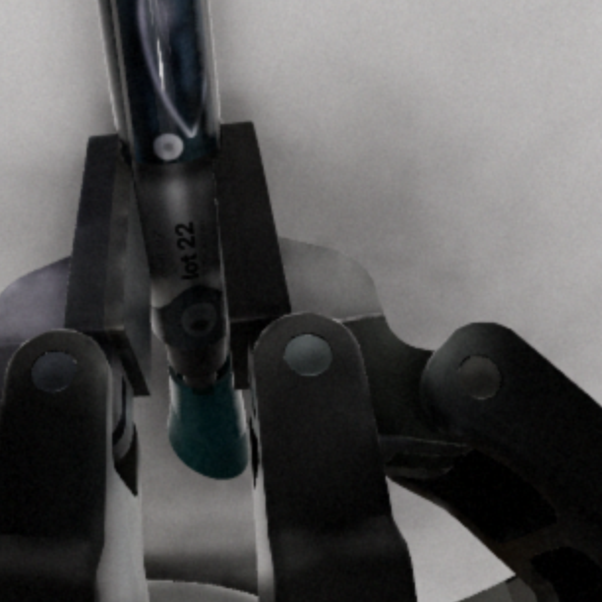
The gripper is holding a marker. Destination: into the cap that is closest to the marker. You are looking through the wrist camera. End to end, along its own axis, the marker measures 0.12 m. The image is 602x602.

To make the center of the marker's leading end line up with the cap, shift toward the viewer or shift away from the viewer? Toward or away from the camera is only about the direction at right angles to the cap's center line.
Away
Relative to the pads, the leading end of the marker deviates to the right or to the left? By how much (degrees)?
0.3 degrees right
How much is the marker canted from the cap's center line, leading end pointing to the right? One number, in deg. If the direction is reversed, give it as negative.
-1.2
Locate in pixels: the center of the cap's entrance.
(202, 364)
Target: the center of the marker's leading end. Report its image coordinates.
(205, 391)
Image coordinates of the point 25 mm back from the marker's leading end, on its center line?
(196, 315)
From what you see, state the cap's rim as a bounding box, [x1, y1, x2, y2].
[173, 345, 230, 384]
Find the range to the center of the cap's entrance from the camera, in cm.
13.5 cm
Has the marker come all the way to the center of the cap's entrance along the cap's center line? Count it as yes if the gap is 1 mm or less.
Yes
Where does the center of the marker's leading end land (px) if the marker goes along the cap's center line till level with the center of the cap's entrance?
(206, 393)
